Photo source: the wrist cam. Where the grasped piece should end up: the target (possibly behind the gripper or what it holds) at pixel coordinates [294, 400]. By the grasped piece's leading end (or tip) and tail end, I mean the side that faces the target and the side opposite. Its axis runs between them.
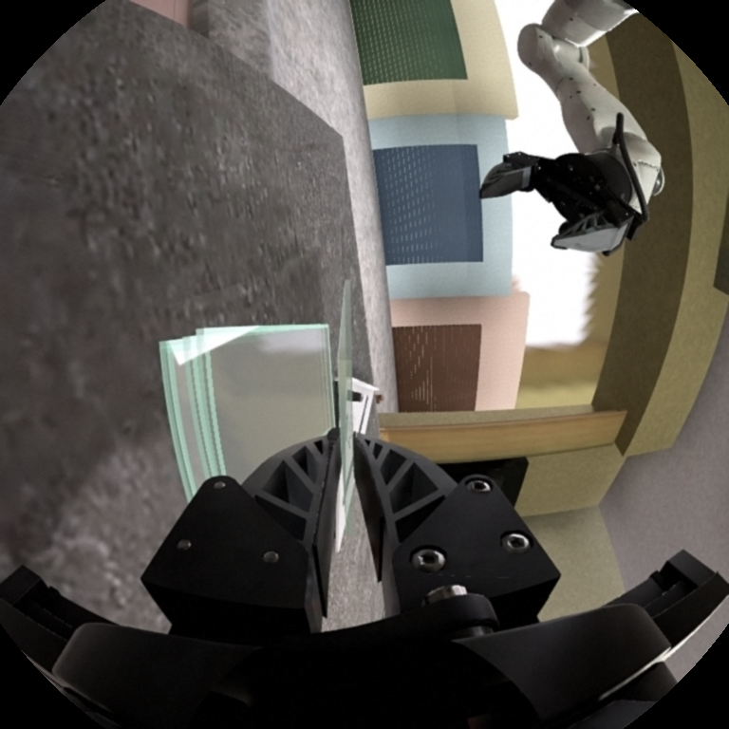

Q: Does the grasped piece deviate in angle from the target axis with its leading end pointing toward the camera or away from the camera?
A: Toward
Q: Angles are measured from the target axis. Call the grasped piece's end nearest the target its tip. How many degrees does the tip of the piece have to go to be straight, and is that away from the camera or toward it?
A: 13°, away from the camera
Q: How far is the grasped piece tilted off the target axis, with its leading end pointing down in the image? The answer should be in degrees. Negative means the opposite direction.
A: 0
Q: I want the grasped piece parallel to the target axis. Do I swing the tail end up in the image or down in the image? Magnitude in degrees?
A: 0°
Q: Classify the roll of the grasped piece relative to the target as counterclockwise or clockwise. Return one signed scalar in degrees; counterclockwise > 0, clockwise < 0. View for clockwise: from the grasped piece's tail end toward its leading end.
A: 17
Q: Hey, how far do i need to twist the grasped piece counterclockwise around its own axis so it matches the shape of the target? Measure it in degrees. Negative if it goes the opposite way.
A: -17
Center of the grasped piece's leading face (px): (344, 376)
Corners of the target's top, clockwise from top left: (199, 325), (328, 323), (335, 429), (238, 543)
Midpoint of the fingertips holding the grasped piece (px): (347, 454)
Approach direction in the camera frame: [-0.98, 0.03, 0.19]
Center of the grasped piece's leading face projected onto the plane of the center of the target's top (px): (294, 377)
